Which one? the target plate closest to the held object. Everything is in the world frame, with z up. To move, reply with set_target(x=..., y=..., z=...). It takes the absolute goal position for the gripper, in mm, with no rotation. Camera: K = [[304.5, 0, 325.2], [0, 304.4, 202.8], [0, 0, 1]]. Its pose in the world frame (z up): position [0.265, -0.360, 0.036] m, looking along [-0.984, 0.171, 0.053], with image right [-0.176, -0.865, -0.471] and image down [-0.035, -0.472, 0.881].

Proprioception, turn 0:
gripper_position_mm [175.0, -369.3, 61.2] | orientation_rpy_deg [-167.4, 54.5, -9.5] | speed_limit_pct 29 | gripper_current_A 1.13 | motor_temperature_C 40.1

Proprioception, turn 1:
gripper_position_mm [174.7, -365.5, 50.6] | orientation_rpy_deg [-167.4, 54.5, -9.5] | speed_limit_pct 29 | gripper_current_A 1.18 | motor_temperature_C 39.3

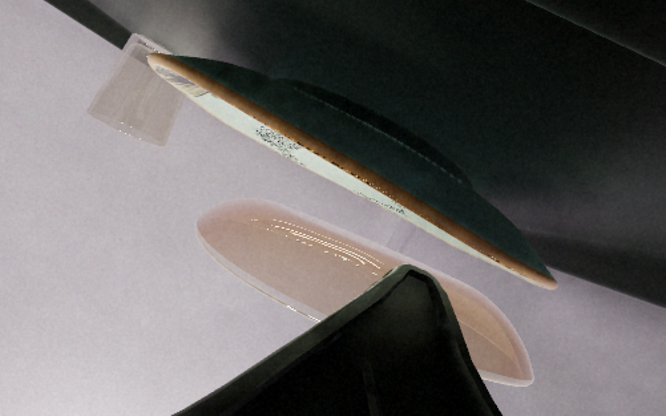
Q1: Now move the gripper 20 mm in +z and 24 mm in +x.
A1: set_target(x=198.7, y=-365.5, z=70.6)

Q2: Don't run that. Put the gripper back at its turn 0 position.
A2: set_target(x=175.0, y=-369.3, z=61.2)
